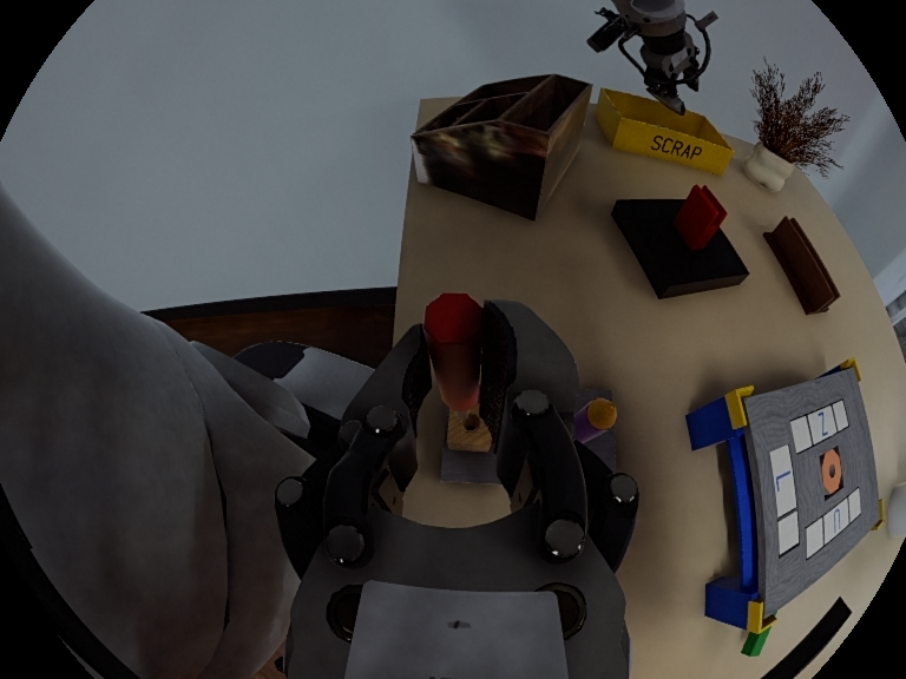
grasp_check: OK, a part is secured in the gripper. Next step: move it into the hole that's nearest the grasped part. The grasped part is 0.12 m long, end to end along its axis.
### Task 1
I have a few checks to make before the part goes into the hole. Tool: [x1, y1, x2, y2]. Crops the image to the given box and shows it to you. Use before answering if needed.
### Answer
[400, 360, 520, 480]
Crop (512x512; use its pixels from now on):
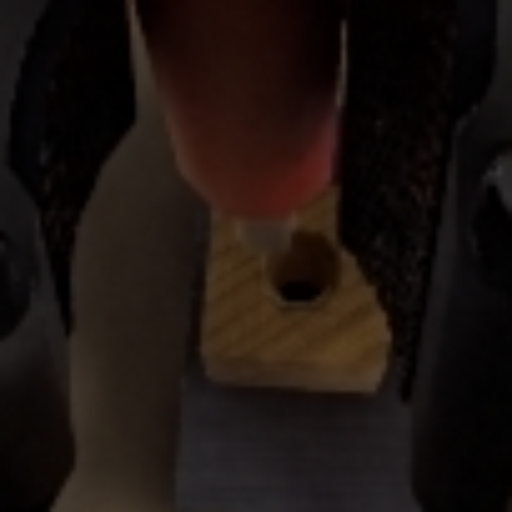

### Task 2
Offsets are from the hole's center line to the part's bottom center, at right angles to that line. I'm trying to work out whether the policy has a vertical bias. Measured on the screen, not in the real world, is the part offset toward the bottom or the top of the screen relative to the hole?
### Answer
Top
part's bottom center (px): (264, 227)
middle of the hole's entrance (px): (299, 270)
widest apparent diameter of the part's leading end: 58 px
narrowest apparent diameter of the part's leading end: 56 px
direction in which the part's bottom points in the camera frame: [0.05, 0.44, 0.90]
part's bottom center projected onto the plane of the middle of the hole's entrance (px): (267, 261)
